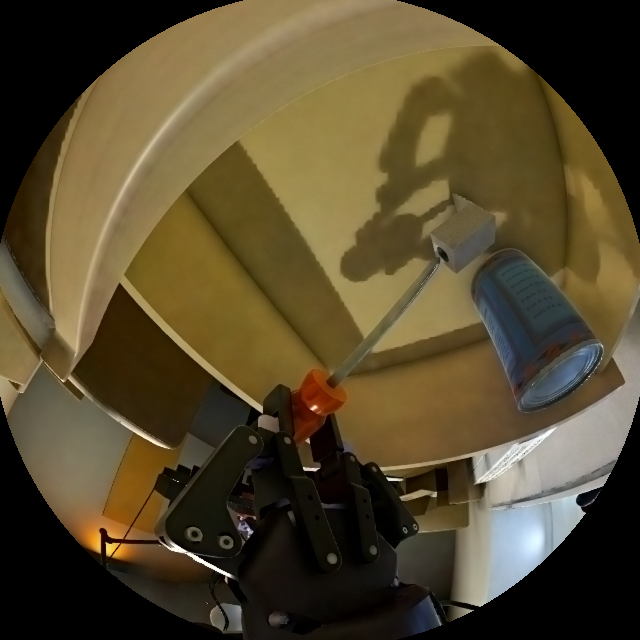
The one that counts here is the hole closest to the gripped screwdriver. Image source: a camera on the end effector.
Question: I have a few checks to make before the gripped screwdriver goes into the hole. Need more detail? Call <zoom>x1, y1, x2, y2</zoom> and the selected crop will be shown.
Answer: <zoom>370, 220, 470, 320</zoom>
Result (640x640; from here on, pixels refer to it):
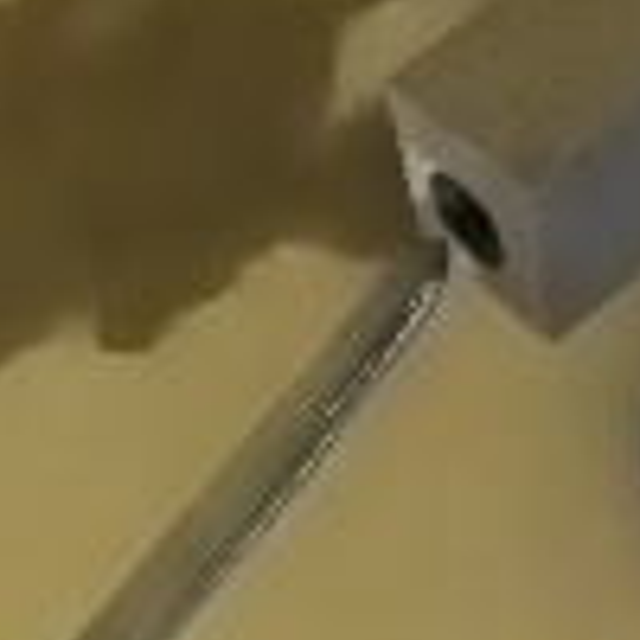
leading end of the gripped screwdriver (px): [445, 241]
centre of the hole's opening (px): [466, 221]
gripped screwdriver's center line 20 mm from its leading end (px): [320, 402]
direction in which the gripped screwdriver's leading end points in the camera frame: [0.64, -0.75, -0.17]
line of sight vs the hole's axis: 67°
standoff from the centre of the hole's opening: 1 mm
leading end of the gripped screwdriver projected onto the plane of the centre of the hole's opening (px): [455, 233]
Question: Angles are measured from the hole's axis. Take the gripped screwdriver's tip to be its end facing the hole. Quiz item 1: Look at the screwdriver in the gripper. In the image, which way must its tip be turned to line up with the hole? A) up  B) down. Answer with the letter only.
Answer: B
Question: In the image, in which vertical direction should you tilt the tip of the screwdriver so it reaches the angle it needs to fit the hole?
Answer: Down
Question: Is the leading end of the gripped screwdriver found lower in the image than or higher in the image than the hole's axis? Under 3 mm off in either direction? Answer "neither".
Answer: neither
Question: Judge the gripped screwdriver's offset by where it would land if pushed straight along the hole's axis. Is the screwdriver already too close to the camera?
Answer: No
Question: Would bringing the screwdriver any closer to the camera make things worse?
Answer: No
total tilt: 14°
